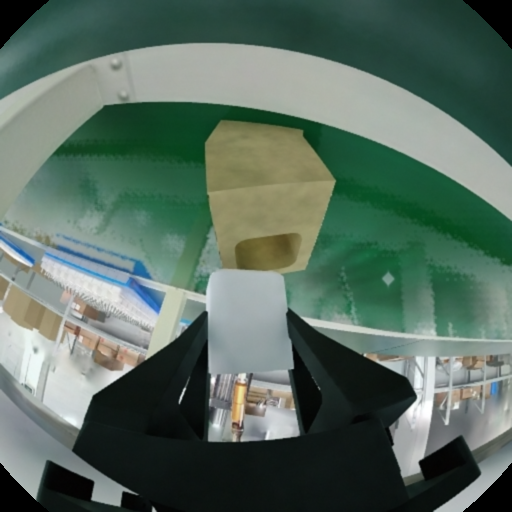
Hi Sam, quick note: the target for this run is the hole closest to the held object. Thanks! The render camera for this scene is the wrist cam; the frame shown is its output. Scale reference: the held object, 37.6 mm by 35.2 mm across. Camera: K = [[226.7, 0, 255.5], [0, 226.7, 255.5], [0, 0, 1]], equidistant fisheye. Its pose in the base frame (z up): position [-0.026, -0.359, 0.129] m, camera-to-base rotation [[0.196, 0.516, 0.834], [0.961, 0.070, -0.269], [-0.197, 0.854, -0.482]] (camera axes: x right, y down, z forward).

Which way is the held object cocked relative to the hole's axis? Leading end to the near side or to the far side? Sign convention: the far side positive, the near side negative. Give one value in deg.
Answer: -5
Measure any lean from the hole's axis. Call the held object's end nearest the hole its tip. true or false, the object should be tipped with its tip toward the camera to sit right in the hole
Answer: false
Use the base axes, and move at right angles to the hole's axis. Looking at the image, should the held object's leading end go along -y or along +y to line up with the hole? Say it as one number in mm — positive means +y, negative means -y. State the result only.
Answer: +16
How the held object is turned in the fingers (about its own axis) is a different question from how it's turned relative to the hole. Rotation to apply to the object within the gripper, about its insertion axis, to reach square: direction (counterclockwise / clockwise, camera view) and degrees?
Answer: counterclockwise, 15°
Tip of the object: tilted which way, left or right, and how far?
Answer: 8° to the right
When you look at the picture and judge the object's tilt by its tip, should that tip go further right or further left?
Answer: The tip should go further left.
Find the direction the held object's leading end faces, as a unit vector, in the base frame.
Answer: [-0.08, -0.25, -0.96]
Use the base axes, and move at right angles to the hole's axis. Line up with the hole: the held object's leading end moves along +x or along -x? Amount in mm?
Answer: +x, 6 mm
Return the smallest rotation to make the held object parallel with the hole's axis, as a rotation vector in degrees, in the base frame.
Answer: [-8, -4, 2]
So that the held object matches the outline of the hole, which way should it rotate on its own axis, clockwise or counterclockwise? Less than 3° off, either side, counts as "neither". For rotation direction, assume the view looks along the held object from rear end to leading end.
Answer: Counterclockwise
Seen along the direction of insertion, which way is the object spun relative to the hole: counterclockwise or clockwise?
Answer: It's spun clockwise.
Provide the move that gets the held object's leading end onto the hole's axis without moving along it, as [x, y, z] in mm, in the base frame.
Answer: [6.4, 15.5, -6.5]
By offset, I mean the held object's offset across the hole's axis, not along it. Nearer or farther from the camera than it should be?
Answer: nearer
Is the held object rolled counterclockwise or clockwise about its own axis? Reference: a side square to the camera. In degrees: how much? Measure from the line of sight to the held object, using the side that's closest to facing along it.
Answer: Clockwise, 14°
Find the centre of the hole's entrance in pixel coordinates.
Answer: [268, 255]
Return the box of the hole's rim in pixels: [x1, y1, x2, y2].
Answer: [234, 233, 302, 273]
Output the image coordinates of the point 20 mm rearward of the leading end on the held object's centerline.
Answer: [244, 318]
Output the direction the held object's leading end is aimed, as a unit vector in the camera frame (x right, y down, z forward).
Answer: [-0.07, -0.88, 0.47]
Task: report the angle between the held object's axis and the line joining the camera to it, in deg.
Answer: 69°
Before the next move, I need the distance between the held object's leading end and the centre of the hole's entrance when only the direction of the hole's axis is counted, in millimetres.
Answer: 16 mm
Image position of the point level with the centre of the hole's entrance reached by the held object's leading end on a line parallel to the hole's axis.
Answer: [238, 257]
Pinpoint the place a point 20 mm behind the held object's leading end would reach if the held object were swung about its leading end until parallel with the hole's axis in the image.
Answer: [249, 316]
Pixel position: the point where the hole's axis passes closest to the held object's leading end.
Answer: [274, 279]
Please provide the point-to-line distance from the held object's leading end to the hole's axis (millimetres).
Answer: 18 mm
